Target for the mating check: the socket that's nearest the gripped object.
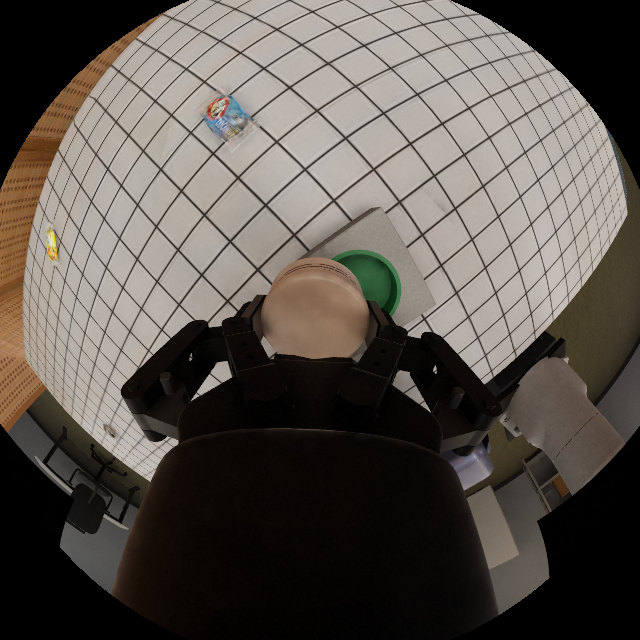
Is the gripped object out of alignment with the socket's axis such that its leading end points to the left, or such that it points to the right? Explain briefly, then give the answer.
Leading end at (315, 302)
30 mm back along its center line: (314, 326)
If it were straight, that would be at (315, 321)
The difference has a component of 2.4 px to the left
At about 1.73 px/mm, that's 2.4 / 1.73 = 1.4 mm
Its back end leans asin(1.4 / 30) = 3° that way, so its leading end points to the right
=> Right
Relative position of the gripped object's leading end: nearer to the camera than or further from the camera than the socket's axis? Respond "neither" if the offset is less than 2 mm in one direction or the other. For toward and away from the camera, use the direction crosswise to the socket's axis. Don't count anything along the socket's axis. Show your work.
Leading end at (315, 302), socket at (358, 294)
Gap along the axis ≈ 30.2 mm
Pushed straight in, it lands at (316, 289)
Its miss has a component of 15.7 px nearer to the camera
Scale that way ≈ 1.17 px/mm
Offset = 15.7 / 1.17 = 13.4 mm
=> Nearer
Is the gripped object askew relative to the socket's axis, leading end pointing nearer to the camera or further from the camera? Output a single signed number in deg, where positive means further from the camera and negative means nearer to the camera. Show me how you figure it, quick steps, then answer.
If it were straight, the gripped object would be seen about 21° from end-on
It's seen about 27° from end-on
Its back end leans 27 - 21 = 6° further from the camera, so its leading end points nearer to the camera
=> -6
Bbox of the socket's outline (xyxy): [318, 254, 397, 330]
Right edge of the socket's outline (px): (396, 284)
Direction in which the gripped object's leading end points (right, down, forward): [0.01, -0.52, 0.85]
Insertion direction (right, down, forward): [-0.01, -0.42, 0.91]
